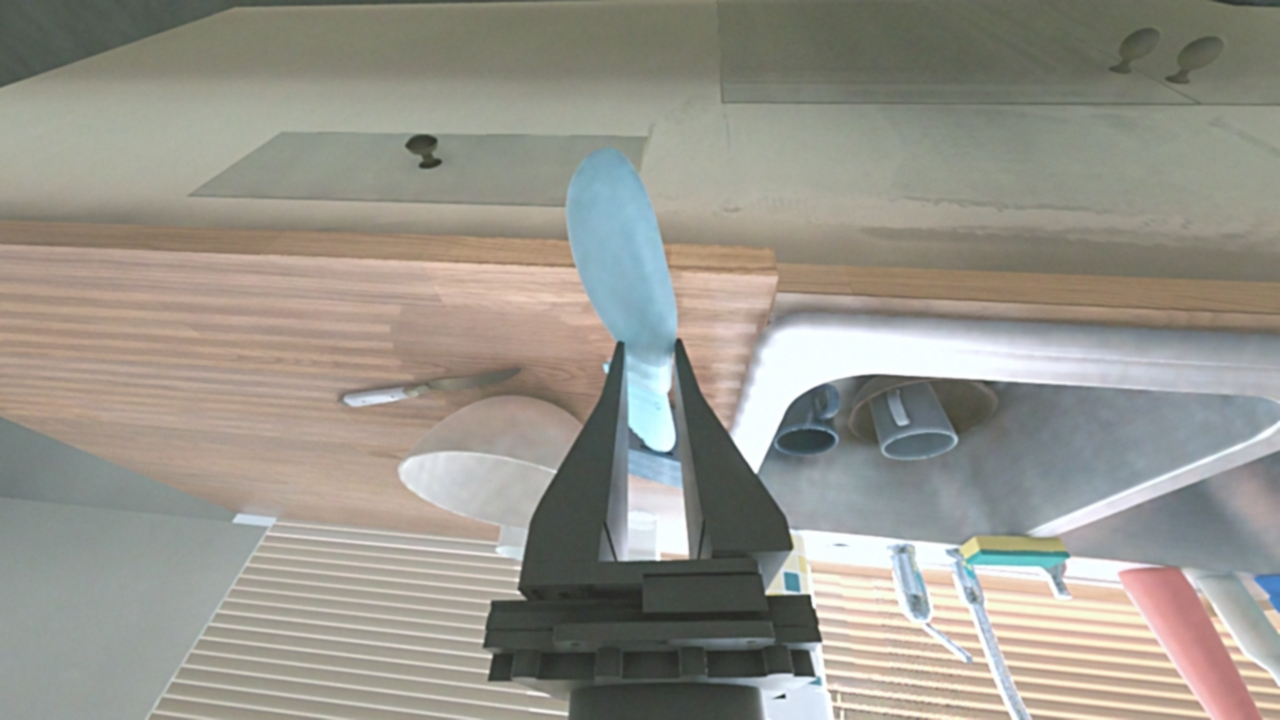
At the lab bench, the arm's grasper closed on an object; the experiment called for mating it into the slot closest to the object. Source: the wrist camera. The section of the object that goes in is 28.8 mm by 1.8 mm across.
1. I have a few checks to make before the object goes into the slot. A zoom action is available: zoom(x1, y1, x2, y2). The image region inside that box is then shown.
zoom(610, 340, 730, 460)
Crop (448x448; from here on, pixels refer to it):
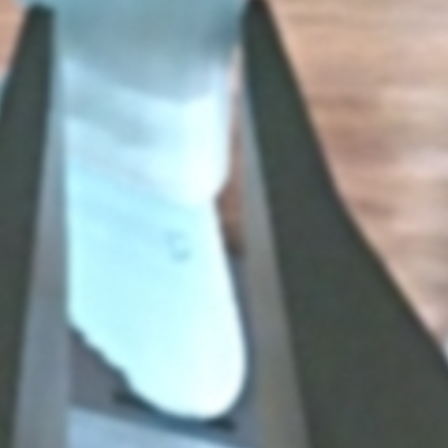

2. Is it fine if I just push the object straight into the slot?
No. Swing the object's rear end 15° further from the camera, pivoting on its leading end. Twist it 4° anticlockwise, as seen from its rear end. Then slide it straight in.

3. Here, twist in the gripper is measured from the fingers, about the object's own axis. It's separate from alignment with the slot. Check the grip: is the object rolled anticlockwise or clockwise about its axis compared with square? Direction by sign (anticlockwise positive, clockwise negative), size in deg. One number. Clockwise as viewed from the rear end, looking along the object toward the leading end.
-23
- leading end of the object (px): [172, 408]
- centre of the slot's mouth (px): [172, 411]
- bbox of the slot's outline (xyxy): [109, 391, 237, 432]
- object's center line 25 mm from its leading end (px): [169, 383]
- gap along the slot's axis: 1.2 mm
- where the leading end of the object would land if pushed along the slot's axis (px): [173, 411]
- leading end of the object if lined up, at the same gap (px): [172, 409]
